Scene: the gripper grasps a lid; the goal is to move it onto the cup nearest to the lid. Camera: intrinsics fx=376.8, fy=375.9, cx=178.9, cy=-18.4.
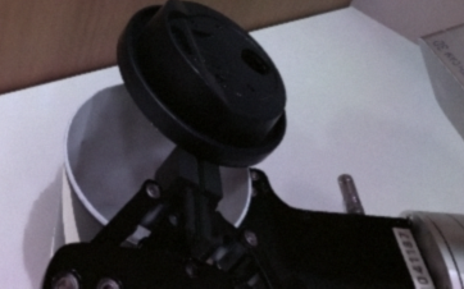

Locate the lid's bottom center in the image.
[199, 79]

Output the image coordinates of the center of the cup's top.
[161, 148]

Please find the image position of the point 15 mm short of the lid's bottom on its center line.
[216, 59]

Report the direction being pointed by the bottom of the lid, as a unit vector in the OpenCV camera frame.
[-0.51, 0.76, 0.40]

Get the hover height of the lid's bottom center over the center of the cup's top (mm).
26.5

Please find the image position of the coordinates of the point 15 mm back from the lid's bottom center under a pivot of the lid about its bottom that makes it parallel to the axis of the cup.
[211, 55]

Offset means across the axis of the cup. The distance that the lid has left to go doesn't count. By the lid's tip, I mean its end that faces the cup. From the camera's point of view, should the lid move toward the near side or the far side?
Toward the near side.

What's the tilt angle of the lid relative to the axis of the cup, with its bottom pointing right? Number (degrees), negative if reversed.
-12

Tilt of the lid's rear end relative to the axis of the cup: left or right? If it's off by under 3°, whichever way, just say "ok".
right
